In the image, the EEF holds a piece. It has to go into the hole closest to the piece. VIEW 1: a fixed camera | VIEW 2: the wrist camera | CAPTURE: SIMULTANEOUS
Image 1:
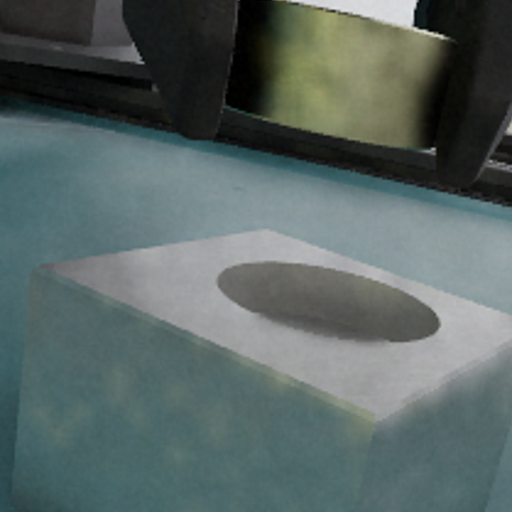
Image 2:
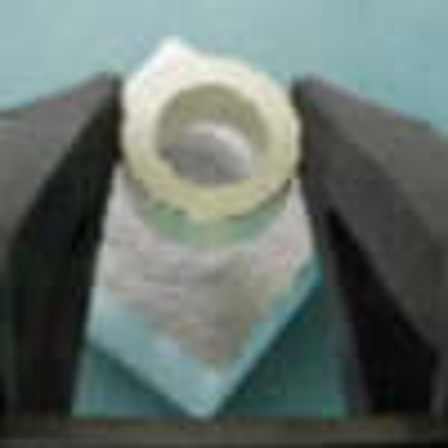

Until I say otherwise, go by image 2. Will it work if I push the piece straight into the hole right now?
Not yet. Tilt the piece's rear end 2° farther from the camera, pivoting on its bottom. Shift the piece 4.2 mm left and 3.6 mm farther from the camera. Then slide it straight in.
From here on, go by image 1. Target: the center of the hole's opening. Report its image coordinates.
[329, 298]
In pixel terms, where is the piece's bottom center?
[327, 126]
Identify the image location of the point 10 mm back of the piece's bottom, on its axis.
[345, 37]
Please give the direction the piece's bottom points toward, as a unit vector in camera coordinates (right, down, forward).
[-0.20, 0.93, 0.30]
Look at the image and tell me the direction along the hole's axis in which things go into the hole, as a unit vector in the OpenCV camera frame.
[-0.19, 0.92, 0.34]
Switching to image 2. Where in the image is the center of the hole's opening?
[175, 199]
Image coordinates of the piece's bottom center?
[206, 170]
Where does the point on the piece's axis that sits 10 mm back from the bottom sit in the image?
[210, 141]
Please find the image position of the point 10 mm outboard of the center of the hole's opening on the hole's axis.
[178, 172]
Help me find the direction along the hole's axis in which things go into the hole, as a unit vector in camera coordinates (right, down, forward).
[-0.05, 0.57, 0.82]
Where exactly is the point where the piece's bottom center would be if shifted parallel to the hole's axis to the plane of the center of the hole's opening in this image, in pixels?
[198, 222]
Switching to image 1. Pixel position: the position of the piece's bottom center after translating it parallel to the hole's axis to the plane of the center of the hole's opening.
[297, 283]
